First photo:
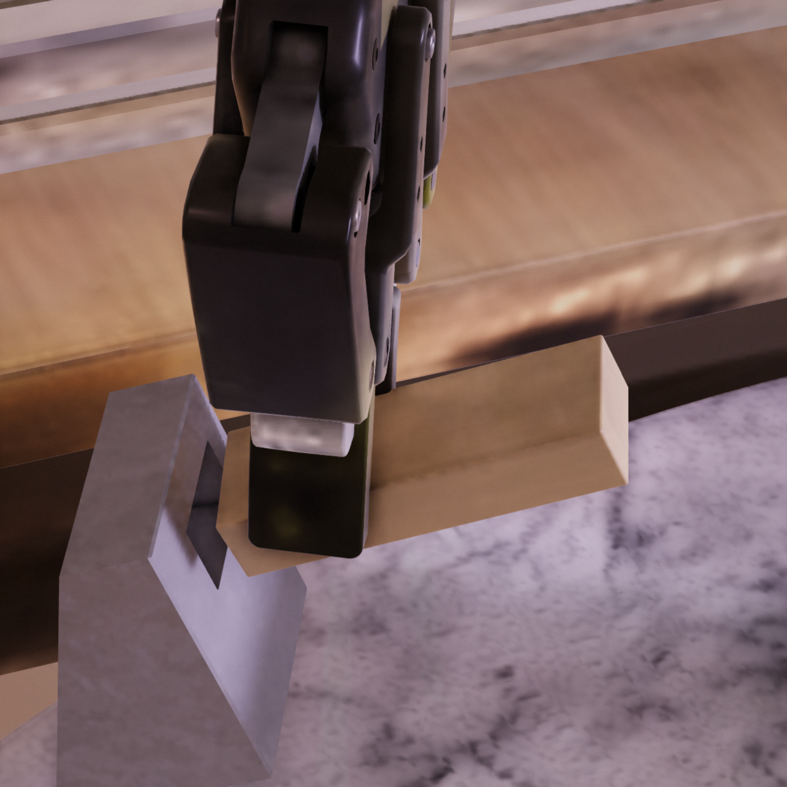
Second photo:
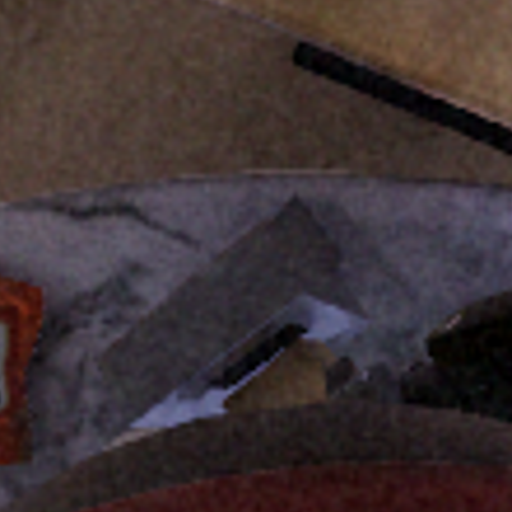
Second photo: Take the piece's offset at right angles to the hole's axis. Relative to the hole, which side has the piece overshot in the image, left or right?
Right
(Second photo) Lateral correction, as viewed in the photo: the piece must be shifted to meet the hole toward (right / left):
Left
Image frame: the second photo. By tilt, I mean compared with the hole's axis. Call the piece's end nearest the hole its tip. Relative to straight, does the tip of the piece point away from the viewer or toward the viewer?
away
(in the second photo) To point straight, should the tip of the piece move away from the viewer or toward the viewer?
toward
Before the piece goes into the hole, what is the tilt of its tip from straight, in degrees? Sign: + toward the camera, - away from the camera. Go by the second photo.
-2°
